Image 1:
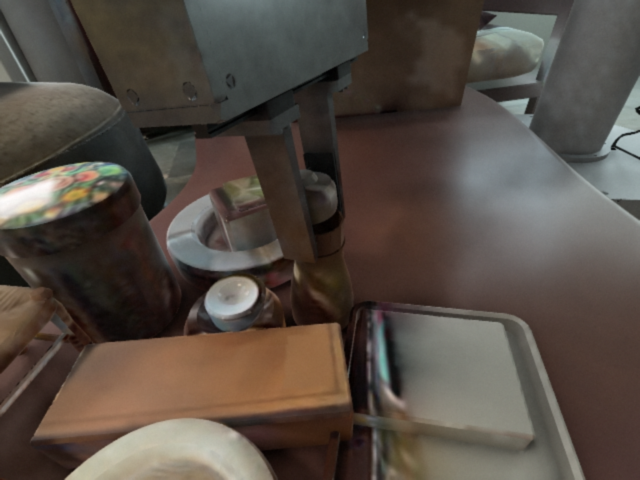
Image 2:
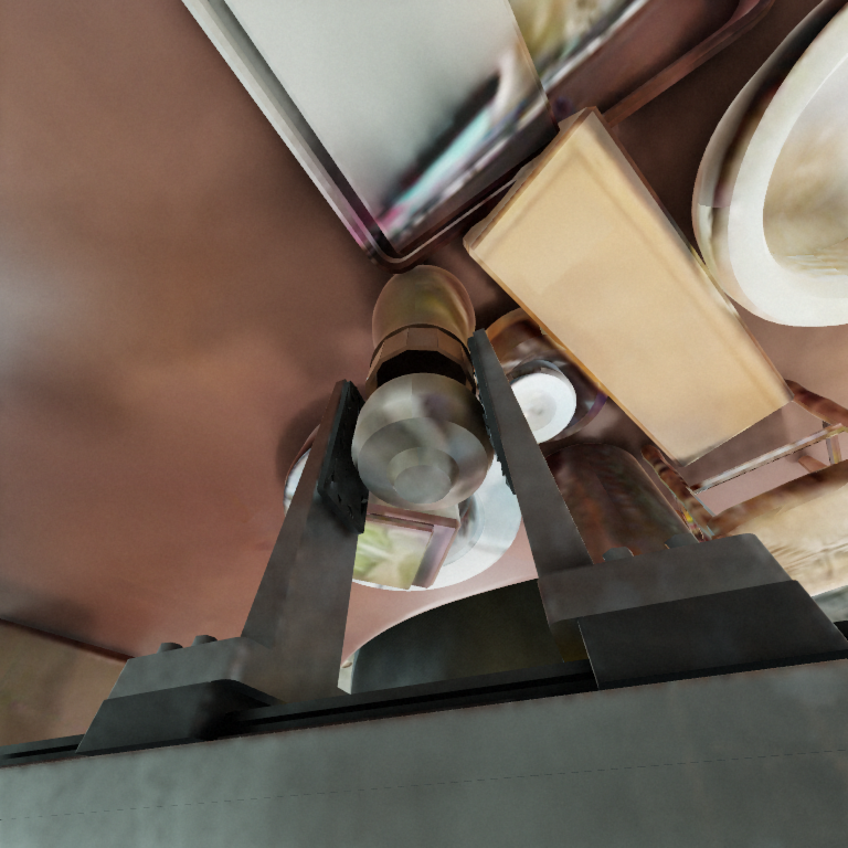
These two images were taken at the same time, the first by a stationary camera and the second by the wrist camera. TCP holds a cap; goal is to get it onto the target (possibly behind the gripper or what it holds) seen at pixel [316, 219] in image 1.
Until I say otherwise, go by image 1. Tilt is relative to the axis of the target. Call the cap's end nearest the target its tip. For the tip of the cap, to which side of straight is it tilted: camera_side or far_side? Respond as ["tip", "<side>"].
["tip", "camera_side"]
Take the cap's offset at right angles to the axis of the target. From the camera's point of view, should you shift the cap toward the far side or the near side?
The near side
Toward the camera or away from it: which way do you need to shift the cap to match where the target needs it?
Toward
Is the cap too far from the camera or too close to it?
Too far from the camera, by 5.6 mm.
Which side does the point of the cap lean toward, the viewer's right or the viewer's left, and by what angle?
The viewer's right, 4°
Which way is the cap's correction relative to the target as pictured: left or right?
Right
